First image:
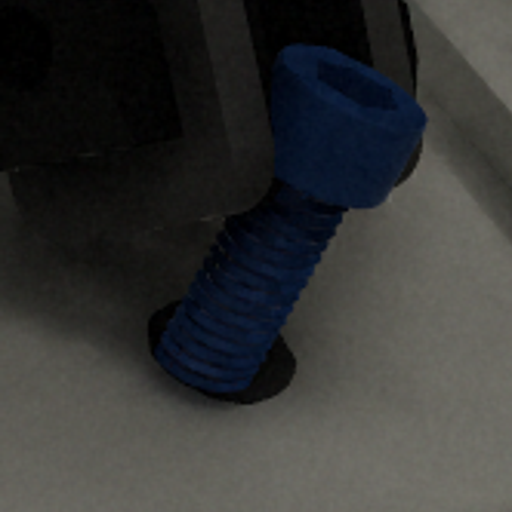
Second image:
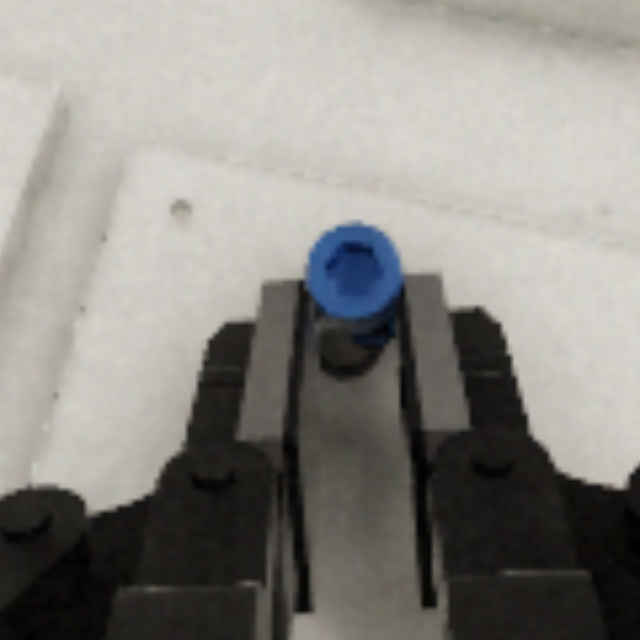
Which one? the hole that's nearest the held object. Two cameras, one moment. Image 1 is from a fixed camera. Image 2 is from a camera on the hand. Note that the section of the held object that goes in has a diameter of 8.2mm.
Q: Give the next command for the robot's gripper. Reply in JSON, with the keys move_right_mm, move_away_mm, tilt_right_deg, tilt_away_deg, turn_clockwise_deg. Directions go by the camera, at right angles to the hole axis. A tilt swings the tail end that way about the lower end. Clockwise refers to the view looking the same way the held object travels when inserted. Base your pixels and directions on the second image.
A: {"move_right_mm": -3.5, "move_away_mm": -3.1, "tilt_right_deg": 10, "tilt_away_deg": 8, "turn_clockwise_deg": 0}
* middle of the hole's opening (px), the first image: [222, 349]
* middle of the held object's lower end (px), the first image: [202, 366]
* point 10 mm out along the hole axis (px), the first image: [263, 265]
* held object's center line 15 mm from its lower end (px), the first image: [283, 221]
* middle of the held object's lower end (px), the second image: [372, 321]
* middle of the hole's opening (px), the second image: [343, 335]
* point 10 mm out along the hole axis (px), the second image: [349, 313]
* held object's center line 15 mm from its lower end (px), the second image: [361, 295]
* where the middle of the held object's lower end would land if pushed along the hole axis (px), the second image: [371, 324]
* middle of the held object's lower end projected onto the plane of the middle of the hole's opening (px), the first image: [197, 376]
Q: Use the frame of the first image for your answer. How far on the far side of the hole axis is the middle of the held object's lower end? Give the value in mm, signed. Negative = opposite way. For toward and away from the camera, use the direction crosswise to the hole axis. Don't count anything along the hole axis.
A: -5
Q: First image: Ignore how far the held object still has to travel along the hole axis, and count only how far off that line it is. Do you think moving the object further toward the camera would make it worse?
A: Yes
